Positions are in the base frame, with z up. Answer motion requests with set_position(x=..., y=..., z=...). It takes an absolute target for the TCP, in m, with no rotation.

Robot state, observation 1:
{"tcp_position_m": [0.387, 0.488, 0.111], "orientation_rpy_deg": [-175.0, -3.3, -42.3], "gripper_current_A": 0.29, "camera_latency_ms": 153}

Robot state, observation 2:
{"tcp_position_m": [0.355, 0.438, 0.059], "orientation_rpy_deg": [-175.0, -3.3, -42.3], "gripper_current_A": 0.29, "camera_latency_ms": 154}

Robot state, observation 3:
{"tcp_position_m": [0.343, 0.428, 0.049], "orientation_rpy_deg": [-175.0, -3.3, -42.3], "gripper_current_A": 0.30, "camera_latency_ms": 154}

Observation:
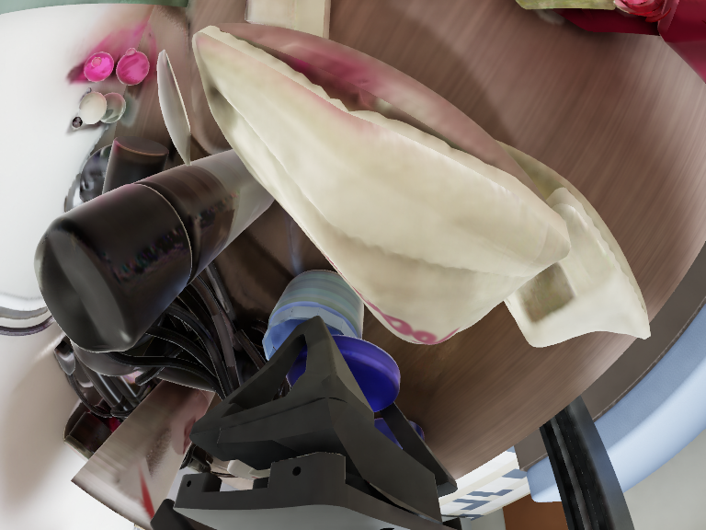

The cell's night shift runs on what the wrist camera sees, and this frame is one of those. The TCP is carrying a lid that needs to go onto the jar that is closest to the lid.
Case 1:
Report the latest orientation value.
[-175.0, -3.3, -42.3]
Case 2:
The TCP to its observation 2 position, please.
set_position(x=0.355, y=0.438, z=0.059)
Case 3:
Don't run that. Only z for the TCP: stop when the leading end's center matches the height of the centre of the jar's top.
set_position(x=0.343, y=0.428, z=0.042)
